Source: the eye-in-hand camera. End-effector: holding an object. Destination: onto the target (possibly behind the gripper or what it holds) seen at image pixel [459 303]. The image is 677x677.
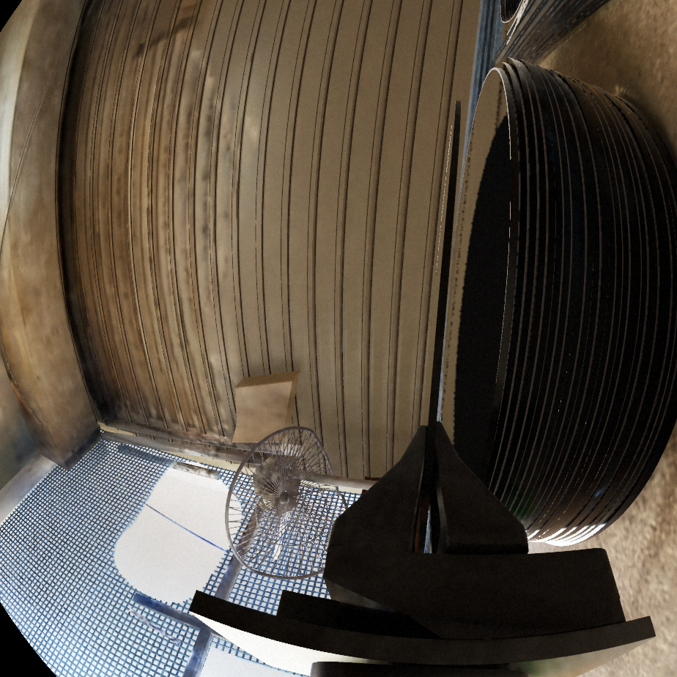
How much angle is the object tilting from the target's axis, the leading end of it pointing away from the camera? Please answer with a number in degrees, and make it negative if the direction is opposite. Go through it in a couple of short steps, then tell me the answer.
If it were straight, the object would be seen about 89° from end-on
It's seen about 89° from end-on
Its tail end leans 89 - 89 = 0°
=> 0
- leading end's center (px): (434, 337)
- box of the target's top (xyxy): [440, 67, 511, 540]
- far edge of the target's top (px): (447, 309)
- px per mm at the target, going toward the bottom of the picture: 1.4
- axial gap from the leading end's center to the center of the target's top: 15.3 mm
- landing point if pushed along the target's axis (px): (456, 339)
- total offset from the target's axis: 25.6 mm
